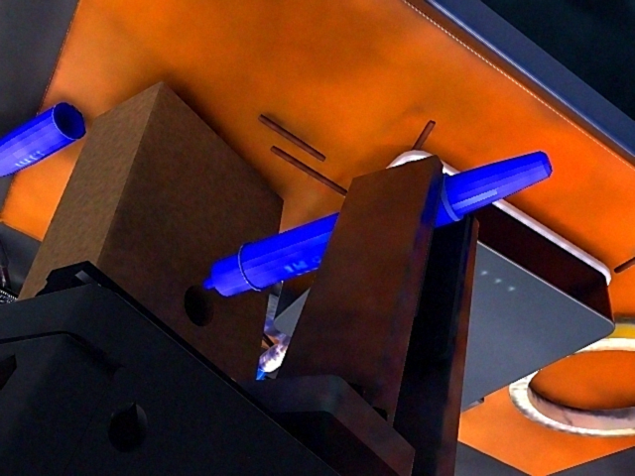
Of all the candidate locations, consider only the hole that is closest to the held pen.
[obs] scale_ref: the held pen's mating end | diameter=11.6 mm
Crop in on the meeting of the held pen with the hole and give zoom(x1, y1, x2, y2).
zoom(160, 210, 360, 410)
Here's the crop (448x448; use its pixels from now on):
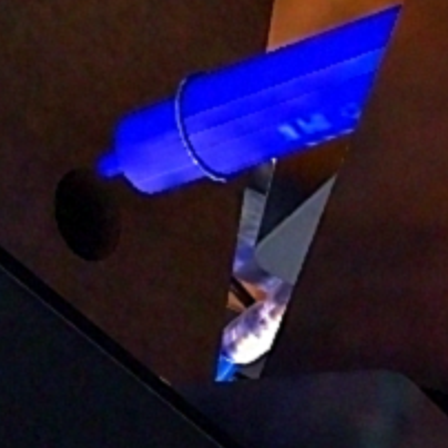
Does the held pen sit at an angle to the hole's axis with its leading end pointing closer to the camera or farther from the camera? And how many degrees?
closer, 1°
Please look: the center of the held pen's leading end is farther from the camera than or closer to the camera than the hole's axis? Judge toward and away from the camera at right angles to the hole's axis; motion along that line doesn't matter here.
closer
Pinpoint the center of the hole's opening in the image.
(88, 214)
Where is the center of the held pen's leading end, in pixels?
(100, 168)
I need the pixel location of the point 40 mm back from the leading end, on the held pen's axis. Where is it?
(330, 87)
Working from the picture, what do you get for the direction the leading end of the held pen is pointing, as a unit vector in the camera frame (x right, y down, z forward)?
[-0.83, 0.30, 0.47]
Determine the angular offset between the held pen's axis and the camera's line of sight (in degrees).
51°
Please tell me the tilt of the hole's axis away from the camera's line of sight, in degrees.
49°
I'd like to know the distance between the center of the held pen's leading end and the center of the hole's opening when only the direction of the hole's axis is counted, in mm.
7.4 mm
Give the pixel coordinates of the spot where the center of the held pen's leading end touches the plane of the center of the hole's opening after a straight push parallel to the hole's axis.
(62, 180)
